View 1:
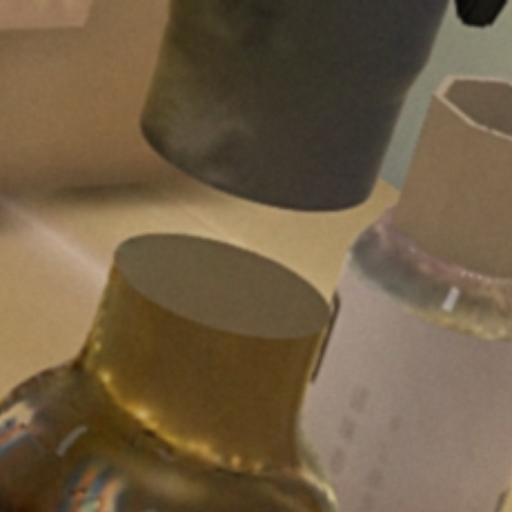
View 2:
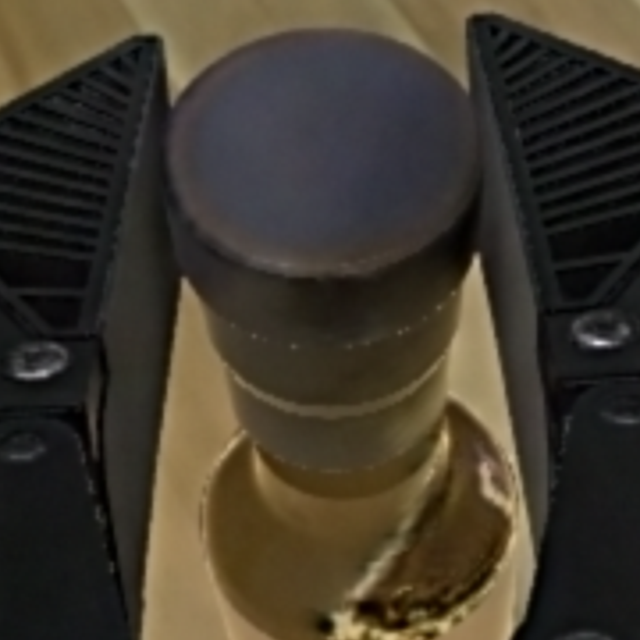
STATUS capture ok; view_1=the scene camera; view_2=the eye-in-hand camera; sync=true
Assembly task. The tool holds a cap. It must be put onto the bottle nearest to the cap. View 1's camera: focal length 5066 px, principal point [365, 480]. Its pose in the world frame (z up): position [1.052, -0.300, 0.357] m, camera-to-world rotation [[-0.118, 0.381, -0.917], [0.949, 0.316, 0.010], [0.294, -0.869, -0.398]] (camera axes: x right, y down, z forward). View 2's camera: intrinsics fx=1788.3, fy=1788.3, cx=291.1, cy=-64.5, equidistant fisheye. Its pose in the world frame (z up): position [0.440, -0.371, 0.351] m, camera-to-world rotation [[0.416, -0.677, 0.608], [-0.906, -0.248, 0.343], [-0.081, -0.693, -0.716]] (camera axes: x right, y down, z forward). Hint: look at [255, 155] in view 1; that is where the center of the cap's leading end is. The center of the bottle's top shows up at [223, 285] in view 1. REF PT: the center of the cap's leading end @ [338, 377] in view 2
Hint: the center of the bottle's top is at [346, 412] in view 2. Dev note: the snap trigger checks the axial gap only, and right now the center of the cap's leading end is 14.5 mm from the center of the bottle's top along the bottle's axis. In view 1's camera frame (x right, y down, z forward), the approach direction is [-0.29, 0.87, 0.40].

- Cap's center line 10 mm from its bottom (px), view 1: [281, 74]
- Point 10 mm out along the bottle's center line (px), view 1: [249, 204]
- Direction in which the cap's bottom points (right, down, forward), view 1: [-0.29, 0.86, 0.43]
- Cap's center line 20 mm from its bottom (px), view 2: [329, 283]
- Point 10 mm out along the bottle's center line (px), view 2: [342, 373]
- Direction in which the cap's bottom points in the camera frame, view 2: [0.07, 0.71, 0.70]
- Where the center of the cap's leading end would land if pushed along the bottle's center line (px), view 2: [344, 433]
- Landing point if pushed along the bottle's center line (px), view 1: [218, 273]

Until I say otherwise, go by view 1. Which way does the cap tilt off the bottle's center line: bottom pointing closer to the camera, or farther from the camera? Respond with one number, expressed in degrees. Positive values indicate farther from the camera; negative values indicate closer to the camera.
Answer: 1.8

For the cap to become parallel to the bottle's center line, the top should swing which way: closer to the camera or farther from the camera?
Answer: Farther

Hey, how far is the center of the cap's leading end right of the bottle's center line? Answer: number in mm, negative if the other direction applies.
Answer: -1

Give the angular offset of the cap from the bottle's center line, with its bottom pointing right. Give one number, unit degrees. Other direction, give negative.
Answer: 0.0

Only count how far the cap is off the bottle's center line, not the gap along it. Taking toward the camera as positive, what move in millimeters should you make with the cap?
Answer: 3 mm

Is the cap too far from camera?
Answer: Yes
